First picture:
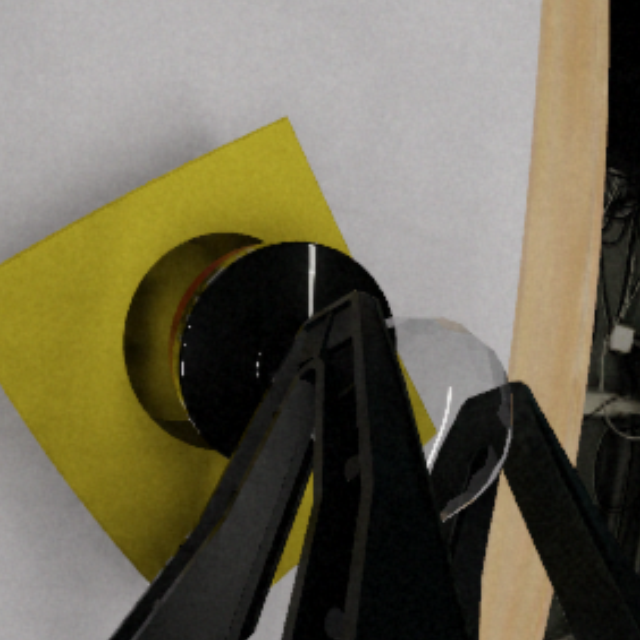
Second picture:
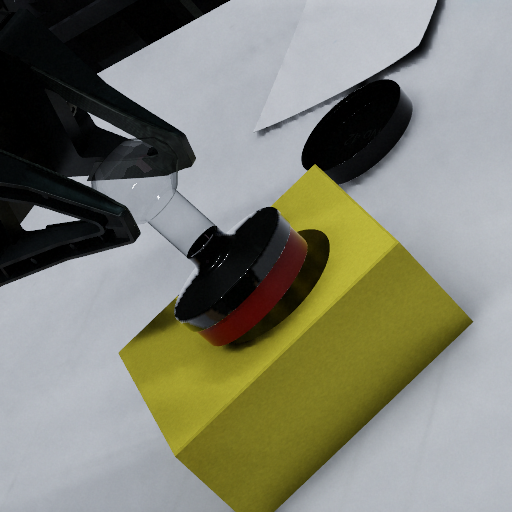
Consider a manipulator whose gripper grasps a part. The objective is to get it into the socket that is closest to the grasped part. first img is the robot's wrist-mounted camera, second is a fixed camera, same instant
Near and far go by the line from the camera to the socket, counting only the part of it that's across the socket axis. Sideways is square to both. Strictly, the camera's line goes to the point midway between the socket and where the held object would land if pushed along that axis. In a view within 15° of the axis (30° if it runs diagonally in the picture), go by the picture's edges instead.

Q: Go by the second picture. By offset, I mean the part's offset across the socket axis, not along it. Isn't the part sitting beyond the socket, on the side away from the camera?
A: No

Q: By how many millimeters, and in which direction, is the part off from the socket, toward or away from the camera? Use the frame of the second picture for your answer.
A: 6.2 mm toward the camera

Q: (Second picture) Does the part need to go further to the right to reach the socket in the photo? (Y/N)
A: Y

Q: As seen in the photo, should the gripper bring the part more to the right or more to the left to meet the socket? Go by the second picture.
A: It should bring it more to the right.

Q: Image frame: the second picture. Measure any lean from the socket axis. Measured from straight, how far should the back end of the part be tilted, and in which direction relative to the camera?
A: 8.1°, toward the camera

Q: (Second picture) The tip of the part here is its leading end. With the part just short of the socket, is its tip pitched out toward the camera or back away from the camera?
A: Out toward the camera

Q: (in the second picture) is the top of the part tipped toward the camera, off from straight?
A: no

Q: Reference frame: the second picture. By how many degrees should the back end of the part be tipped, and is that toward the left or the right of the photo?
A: 3.1°, toward the right.

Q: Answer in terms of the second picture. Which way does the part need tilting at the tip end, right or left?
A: Left

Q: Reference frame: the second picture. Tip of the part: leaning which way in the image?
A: Right
